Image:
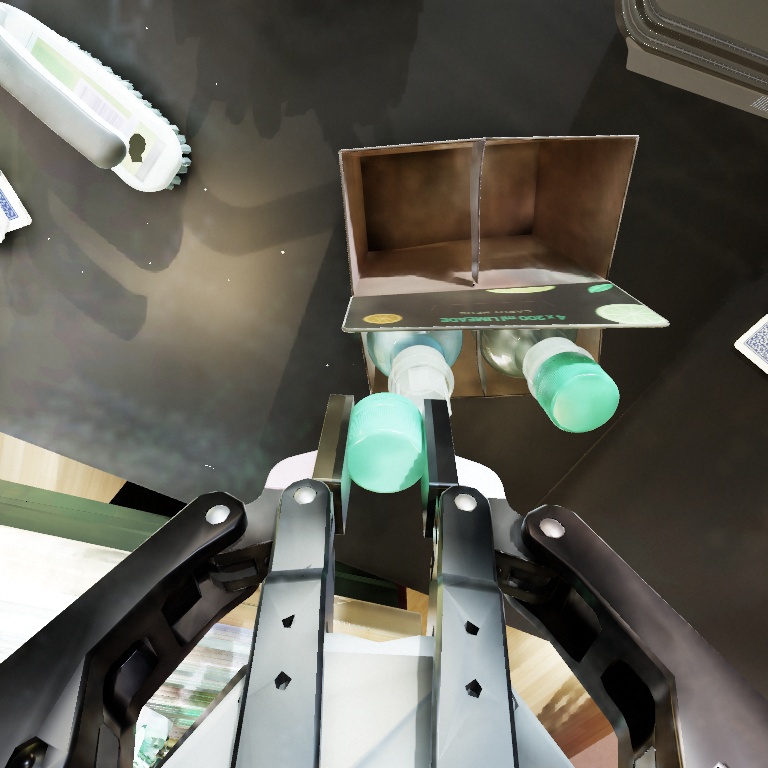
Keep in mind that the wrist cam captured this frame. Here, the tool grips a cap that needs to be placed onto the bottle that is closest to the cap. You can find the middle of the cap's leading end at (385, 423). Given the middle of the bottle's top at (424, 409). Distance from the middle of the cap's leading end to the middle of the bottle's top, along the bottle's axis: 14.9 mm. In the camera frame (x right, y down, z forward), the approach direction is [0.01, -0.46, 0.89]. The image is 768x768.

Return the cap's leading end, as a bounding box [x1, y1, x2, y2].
[348, 392, 422, 452]

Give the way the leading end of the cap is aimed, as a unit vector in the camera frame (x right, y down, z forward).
[0.01, -0.52, 0.86]

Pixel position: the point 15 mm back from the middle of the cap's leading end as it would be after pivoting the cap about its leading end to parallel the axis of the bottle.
(385, 451)

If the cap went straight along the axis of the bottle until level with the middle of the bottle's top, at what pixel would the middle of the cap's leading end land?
(386, 401)

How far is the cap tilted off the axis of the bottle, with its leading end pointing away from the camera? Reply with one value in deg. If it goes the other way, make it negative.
-4

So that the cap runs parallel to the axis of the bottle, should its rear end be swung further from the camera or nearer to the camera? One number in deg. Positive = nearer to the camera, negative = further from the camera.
+4

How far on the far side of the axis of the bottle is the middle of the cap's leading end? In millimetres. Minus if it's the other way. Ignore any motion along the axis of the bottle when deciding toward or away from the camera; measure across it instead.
-4.4

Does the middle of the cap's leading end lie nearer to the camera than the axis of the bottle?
Yes

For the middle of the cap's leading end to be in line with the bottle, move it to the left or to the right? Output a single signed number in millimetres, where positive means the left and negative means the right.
-13.7

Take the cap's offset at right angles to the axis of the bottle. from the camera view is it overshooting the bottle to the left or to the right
to the left

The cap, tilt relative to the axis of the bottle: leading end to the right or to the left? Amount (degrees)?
Right, 1°

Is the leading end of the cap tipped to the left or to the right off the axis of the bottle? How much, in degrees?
Right, 1°
